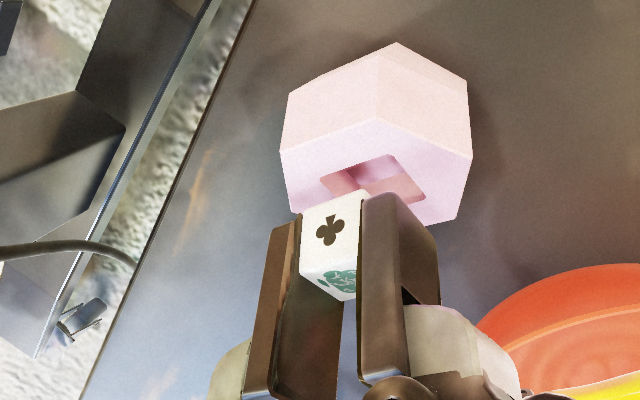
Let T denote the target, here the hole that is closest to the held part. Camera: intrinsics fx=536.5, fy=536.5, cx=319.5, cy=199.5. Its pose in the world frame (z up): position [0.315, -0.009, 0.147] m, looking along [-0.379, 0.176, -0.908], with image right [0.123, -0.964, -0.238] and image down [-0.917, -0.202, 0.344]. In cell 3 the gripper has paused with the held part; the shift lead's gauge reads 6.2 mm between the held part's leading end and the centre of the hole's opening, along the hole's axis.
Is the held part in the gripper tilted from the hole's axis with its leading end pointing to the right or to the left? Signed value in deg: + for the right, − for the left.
-2
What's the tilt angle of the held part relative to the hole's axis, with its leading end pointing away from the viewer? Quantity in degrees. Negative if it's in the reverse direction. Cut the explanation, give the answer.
1
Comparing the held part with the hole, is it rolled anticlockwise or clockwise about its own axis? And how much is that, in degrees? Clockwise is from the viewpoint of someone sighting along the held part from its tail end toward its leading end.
2° anticlockwise
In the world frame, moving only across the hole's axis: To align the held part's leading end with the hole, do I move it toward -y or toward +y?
-y
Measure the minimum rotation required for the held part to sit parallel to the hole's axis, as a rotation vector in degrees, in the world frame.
[-1, -1, -1]
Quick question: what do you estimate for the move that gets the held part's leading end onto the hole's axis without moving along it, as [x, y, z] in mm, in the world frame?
[1.9, -4.2, 0.4]
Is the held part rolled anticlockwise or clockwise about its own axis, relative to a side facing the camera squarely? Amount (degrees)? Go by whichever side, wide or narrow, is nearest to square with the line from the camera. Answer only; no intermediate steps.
33° anticlockwise
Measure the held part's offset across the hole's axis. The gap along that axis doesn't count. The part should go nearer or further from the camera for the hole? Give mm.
Nearer, 2 mm.
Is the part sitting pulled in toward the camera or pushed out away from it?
Pushed out away from the camera, 2 mm.
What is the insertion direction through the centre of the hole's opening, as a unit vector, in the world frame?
[0.56, 0.18, -0.81]
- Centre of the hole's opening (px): [373, 188]
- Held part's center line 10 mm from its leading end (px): [350, 255]
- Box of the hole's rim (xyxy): [315, 152, 429, 218]
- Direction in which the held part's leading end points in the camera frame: [0.06, -0.82, 0.56]
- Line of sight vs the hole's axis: 55°
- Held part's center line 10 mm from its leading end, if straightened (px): [349, 255]
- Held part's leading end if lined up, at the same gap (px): [372, 212]
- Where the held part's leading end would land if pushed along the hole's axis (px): [353, 192]
